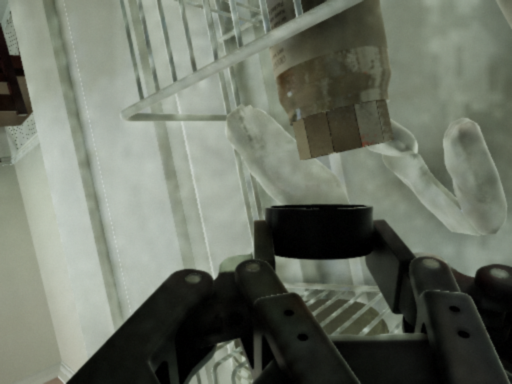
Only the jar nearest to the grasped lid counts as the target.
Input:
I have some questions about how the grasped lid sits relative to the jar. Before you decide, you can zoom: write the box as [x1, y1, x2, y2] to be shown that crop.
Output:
[170, 80, 440, 350]
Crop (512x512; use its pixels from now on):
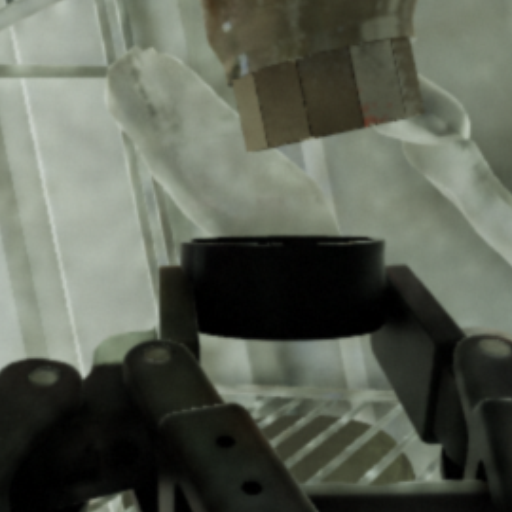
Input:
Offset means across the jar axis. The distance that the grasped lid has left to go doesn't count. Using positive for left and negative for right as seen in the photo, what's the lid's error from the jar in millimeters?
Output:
+15.8 mm
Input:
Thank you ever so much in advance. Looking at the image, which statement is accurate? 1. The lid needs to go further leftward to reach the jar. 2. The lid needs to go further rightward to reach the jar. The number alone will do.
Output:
2
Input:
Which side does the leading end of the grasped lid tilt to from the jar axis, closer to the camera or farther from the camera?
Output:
Farther
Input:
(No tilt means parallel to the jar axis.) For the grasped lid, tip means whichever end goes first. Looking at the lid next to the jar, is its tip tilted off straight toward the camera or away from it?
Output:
Its tip is tilted off away from the camera.
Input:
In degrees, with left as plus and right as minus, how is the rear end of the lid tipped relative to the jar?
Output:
+10°
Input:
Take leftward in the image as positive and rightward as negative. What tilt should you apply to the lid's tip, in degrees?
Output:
10°
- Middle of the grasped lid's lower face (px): (280, 239)
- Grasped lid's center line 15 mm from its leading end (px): (281, 307)
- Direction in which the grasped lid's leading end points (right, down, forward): [-0.02, -1.00, -0.01]
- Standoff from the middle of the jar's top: 20.3 mm
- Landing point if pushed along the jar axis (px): (261, 149)
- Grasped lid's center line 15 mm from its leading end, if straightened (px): (293, 305)
